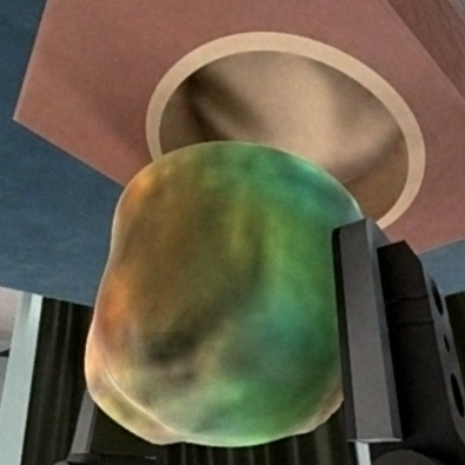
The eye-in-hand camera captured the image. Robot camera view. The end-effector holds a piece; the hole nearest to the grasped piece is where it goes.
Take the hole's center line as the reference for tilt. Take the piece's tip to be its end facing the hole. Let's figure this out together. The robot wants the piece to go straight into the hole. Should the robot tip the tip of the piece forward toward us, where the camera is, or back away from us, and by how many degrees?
Forward toward us, 4 degrees.

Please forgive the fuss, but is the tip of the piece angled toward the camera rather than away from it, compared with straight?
No

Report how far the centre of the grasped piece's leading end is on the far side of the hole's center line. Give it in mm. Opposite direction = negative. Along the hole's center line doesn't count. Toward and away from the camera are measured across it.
+7.0

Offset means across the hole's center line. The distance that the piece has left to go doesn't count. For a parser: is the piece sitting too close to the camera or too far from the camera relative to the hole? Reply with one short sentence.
It is too far from the camera.

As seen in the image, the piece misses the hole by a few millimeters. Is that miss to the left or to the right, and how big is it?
To the left, 4.6 mm

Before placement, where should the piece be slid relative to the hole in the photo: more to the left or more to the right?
It should be slid more to the right.

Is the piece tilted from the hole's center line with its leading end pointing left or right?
Left
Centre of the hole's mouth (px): (278, 171)
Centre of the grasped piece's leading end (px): (242, 231)
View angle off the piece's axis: 53°
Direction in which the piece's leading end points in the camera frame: [0.06, -0.83, 0.55]
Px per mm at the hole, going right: 3.8
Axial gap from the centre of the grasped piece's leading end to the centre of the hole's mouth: 16.7 mm
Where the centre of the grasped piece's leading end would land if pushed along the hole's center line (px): (257, 183)
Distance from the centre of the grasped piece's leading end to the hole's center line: 8.3 mm
